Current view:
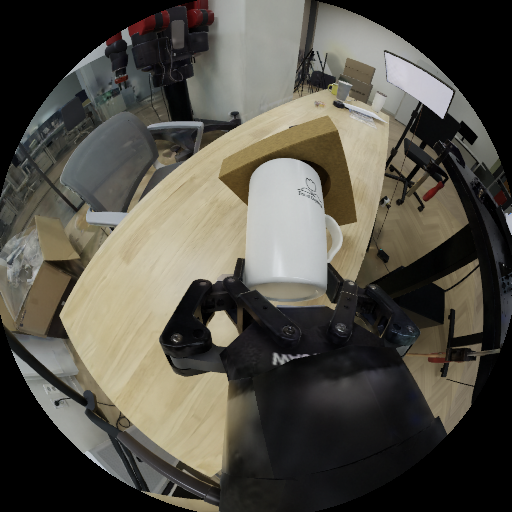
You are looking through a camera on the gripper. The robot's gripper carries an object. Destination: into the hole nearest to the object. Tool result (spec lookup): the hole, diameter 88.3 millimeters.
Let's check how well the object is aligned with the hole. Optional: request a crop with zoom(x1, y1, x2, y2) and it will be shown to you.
zoom(170, 100, 440, 370)
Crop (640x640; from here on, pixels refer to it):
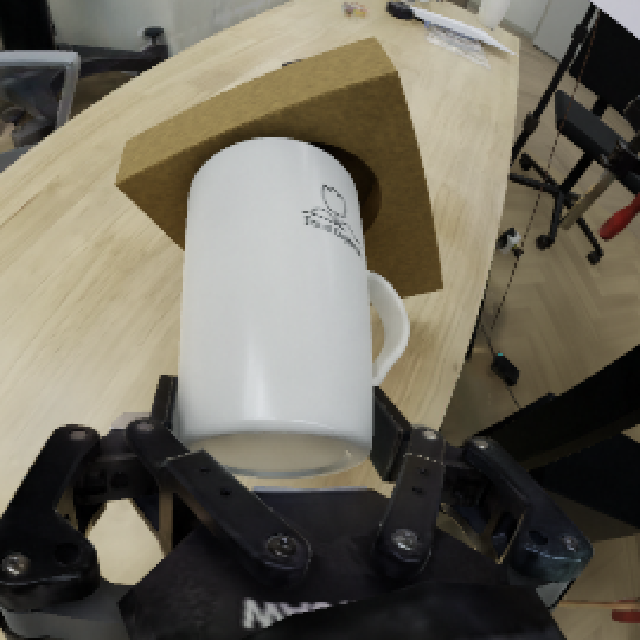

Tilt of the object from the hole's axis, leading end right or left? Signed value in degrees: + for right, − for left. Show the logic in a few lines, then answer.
Leading end at [273, 206]
50 mm back along its center line: [275, 282]
If it were straight, that would be at [279, 286]
The difference has a component of 3.1 px left
At about 2.29 px/mm, that's 3.1 / 2.29 = 1.4 mm
Its tail end leans asin(1.4 / 50) = 2° that way, so its leading end points right
=> 2

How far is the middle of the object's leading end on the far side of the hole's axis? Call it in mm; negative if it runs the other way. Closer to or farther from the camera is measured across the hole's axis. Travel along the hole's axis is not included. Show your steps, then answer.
Leading end at [273, 206], hole at [299, 206]
Gap along the axis ≈ 7.3 mm
Pushed straight in, it lands at [272, 196]
Its miss has a component of 12.9 px closer to the camera
Scale that way ≈ 1.34 px/mm
Offset = 12.9 / 1.34 = 9.6 mm
=> -9.6
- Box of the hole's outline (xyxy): [216, 141, 381, 256]
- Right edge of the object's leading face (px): [357, 201]
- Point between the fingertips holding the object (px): [268, 394]
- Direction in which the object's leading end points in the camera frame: [0.08, -0.89, 0.45]
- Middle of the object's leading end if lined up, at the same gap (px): [301, 216]
